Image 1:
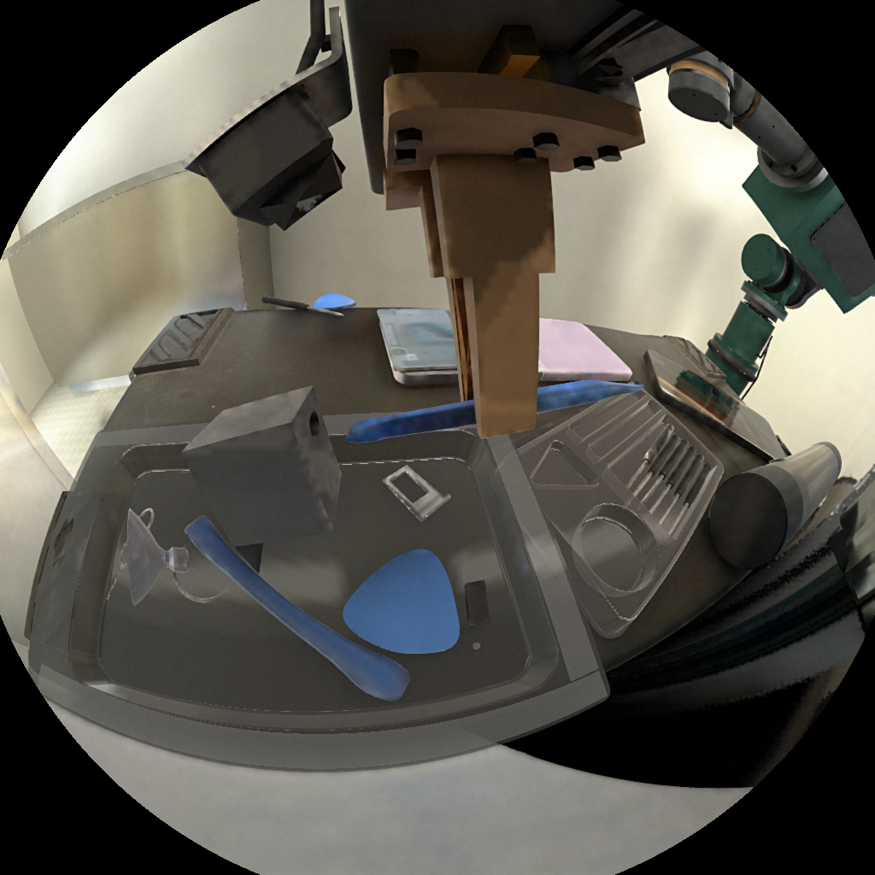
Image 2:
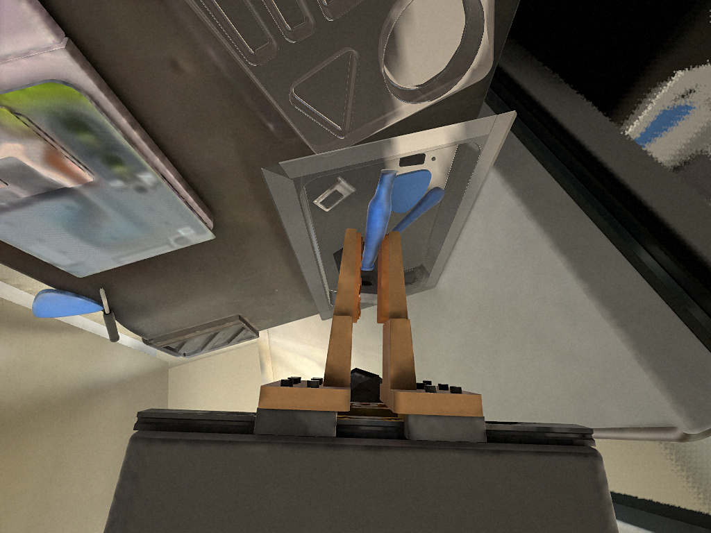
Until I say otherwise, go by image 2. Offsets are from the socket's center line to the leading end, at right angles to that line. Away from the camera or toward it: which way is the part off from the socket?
away
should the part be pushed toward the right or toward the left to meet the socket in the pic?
toward the right
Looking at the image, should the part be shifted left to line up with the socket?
No
